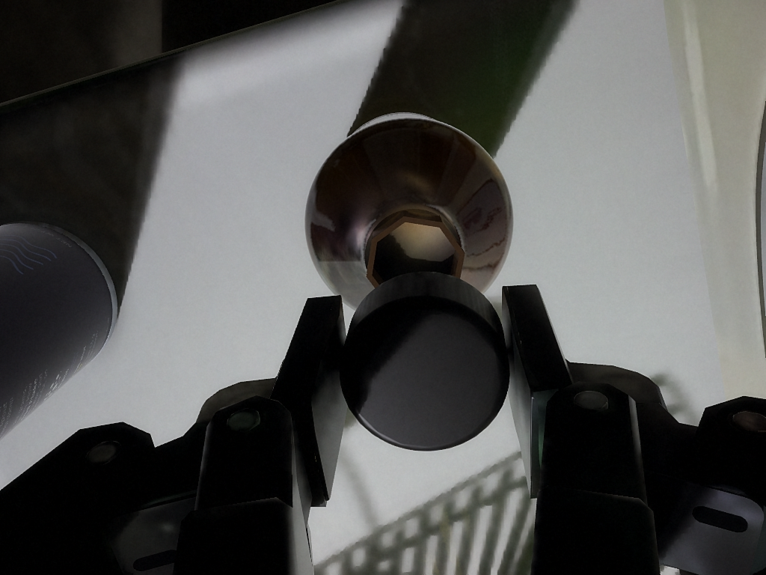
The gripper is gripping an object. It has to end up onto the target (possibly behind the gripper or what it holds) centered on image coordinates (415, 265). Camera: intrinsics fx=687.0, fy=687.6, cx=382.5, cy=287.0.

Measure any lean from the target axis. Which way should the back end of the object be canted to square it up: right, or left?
It should be canted right.
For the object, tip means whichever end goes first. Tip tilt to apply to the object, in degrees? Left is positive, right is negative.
+3.7°
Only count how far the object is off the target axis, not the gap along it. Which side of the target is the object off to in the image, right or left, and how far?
Right, 0.7 mm
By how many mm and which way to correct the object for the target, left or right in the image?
0.7 mm left
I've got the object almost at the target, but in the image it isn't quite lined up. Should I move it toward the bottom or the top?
top
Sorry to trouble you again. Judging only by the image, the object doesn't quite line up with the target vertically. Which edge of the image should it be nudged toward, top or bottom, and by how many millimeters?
Top, 6.5 mm
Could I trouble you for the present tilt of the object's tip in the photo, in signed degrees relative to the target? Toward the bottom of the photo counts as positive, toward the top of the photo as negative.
-3.1°
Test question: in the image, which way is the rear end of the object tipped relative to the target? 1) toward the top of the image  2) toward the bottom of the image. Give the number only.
2
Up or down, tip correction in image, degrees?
Down 3.1°
